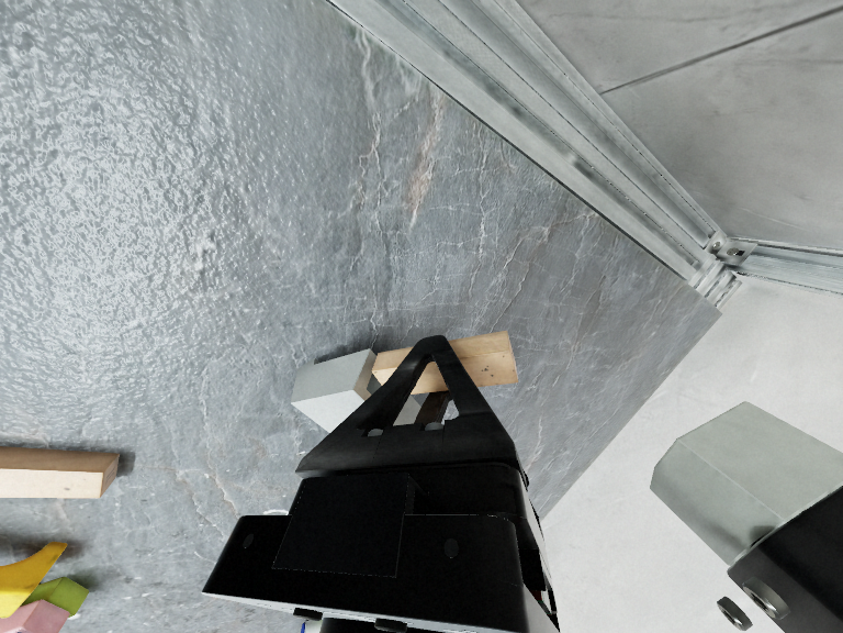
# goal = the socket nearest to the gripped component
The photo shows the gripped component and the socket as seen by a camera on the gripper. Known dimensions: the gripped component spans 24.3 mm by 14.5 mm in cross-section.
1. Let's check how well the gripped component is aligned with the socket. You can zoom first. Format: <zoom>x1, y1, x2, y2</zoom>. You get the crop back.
<zoom>330, 290, 570, 530</zoom>
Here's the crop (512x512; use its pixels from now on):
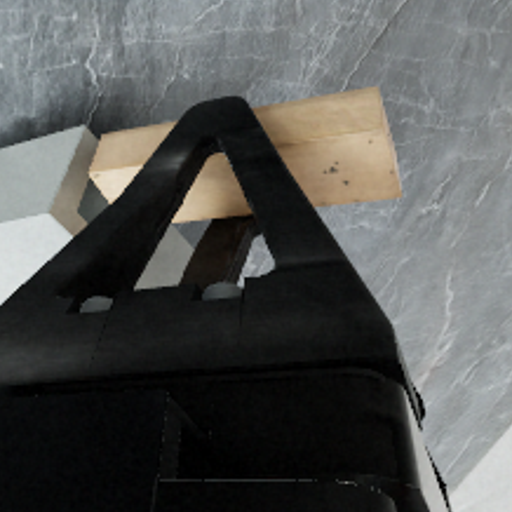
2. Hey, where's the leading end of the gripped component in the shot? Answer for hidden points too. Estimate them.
[114, 181]
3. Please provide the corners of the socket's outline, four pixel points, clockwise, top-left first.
[94, 165], [141, 217], [128, 263], [76, 211]
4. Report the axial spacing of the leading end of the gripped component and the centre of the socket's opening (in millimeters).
3.0 mm
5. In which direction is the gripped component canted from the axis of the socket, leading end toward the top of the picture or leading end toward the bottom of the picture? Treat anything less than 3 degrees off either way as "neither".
Up
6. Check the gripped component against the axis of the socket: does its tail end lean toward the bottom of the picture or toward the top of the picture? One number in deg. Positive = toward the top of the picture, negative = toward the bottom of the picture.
-4
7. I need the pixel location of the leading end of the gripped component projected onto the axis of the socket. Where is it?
[119, 213]
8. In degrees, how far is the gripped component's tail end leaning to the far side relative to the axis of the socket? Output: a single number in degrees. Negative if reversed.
7
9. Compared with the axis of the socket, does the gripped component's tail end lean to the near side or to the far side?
Far side
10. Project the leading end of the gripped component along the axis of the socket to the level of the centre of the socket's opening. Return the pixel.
[105, 183]
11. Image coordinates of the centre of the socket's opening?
[111, 214]
